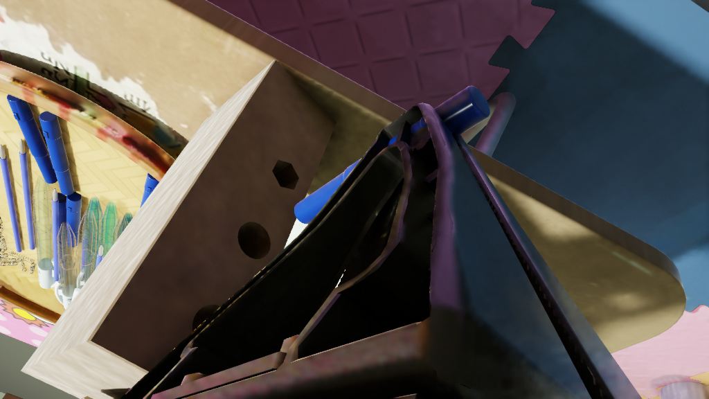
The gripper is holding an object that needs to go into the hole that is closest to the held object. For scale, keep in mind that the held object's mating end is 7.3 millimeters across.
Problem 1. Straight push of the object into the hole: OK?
Not yet. Swing the object's tail end 4° toward the bottom of the picture, pivoting on its leading end. Shift the object 2 mm toward the viewer. Then push it straight in.
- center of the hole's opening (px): (254, 240)
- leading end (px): (302, 213)
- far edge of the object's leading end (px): (310, 210)
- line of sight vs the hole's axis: 39°
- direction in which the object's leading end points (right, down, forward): [-0.68, 0.41, 0.61]
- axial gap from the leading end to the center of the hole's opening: 21 mm
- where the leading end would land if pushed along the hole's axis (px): (257, 236)
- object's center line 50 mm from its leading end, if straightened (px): (460, 133)
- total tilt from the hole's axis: 4°
